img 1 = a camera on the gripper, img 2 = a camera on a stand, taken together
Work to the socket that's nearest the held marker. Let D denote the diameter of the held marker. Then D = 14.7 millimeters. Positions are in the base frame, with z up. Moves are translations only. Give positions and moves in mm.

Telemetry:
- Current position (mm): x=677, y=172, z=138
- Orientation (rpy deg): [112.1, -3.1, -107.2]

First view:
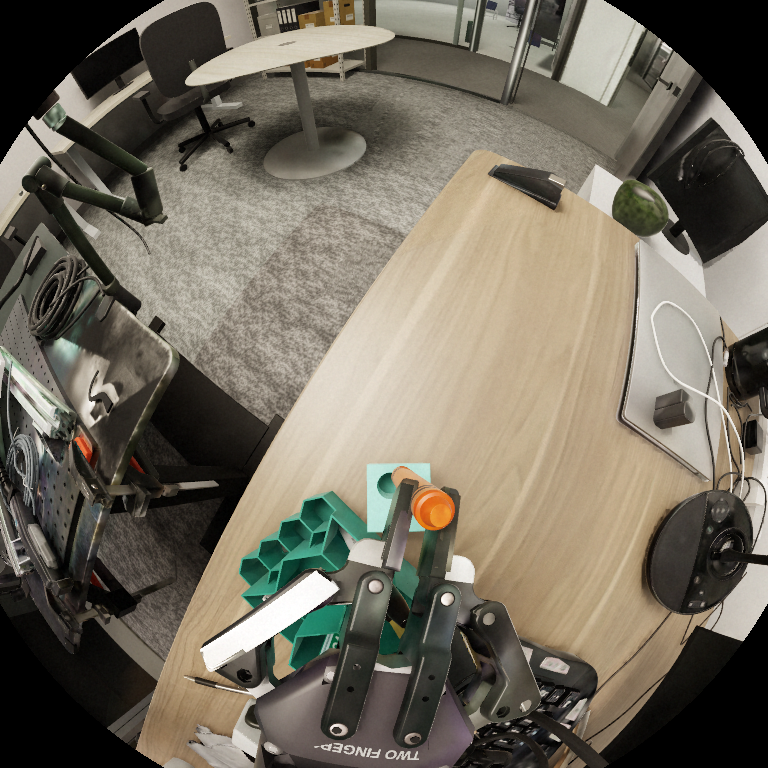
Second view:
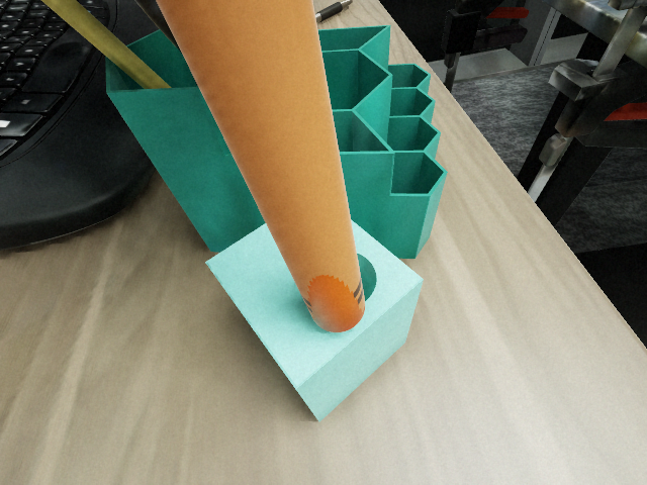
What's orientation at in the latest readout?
[112.1, -3.1, -107.2]
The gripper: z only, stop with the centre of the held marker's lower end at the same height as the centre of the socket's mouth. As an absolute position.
x=677, y=172, z=136
